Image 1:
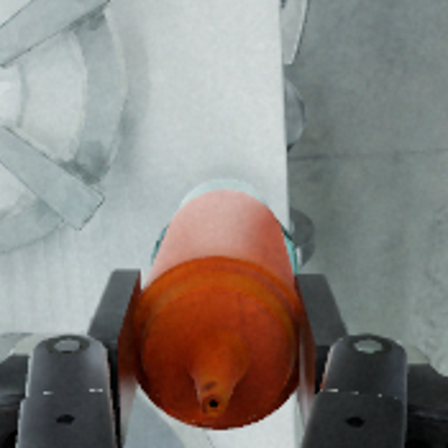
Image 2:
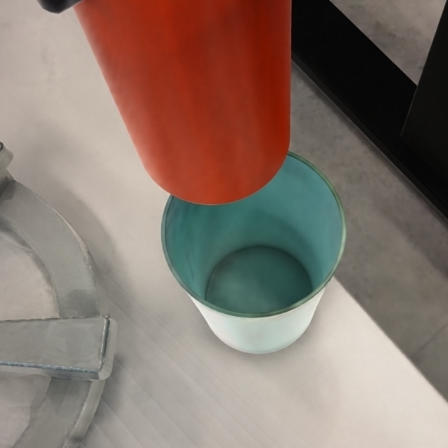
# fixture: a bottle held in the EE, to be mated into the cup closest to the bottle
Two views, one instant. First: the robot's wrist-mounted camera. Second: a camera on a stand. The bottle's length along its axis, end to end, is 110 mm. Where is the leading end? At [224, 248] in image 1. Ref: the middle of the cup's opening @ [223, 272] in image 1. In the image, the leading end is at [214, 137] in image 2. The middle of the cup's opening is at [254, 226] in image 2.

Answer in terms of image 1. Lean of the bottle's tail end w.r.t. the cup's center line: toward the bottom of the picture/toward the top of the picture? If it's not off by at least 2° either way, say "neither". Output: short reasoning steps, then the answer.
Leading end at [224, 248]
50 mm back along its center line: [221, 296]
If it were straight, that would be at [224, 298]
The difference has a component of 1.9 px toward the top of the picture
At about 4.19 px/mm, that's 1.9 / 4.19 = 0.5 mm
Its tail end leans asin(0.5 / 50) = 1° that way, so its leading end points toward the bottom of the picture
=> neither
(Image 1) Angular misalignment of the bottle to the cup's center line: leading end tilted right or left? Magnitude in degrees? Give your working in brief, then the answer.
Leading end at [224, 248]
50 mm back along its center line: [221, 296]
If it were straight, that would be at [224, 298]
The difference has a component of 3.9 px left
At about 4.37 px/mm, that's 3.9 / 4.37 = 0.9 mm
Its tail end leans asin(0.9 / 50) = 1° that way, so its leading end points right
=> right, 1°
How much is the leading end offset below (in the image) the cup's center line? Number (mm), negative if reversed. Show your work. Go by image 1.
Leading end at [224, 248], cup at [223, 272]
Gap along the axis ≈ 26.7 mm
Pushed straight in, it lands at [224, 228]
Its miss has a component of 43.6 px toward the top of the picture
Scale that way ≈ 3.09 px/mm
Offset = 43.6 / 3.09 = 14.1 mm
=> -14.1
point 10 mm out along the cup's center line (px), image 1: [224, 280]
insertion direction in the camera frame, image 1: [0.06, -0.23, 0.97]
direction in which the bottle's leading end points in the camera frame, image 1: [0.08, -0.22, 0.97]
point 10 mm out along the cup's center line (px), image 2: [253, 211]
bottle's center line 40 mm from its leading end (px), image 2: [192, 27]
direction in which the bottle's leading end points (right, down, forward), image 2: [-0.05, 0.36, 0.93]
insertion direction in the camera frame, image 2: [-0.07, 0.37, 0.93]
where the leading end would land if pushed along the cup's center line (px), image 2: [222, 186]
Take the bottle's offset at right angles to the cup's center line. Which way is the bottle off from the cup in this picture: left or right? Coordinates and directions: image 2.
left
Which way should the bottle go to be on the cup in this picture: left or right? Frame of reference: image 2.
right
